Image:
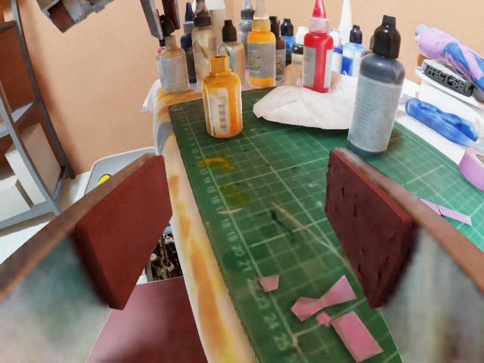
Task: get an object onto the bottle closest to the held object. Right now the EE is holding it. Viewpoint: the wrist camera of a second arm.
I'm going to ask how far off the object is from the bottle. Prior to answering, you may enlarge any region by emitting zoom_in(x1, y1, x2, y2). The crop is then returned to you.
zoom_in(110, 0, 210, 100)
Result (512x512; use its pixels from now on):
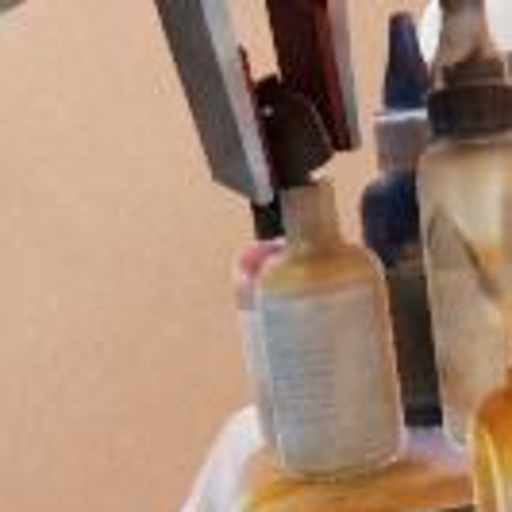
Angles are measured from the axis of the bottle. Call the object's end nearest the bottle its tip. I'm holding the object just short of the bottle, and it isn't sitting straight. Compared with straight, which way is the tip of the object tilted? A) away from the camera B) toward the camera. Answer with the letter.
A
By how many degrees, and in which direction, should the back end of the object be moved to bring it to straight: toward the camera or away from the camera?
6.4°, away from the camera
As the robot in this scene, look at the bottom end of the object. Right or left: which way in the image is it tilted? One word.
right
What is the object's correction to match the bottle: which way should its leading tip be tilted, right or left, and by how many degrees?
Left, 16.6 degrees
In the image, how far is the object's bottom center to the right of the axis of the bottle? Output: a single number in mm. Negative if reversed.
-0.8
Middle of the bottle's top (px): (305, 183)
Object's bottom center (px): (300, 171)
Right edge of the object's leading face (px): (336, 154)
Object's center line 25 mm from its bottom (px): (260, 87)
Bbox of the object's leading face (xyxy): [266, 153, 335, 189]
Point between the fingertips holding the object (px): (286, 159)
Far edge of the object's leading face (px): (298, 165)
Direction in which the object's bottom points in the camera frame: [0.29, 0.61, 0.74]
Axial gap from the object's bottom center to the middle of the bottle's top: 3.6 mm
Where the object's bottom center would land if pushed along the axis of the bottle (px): (302, 184)
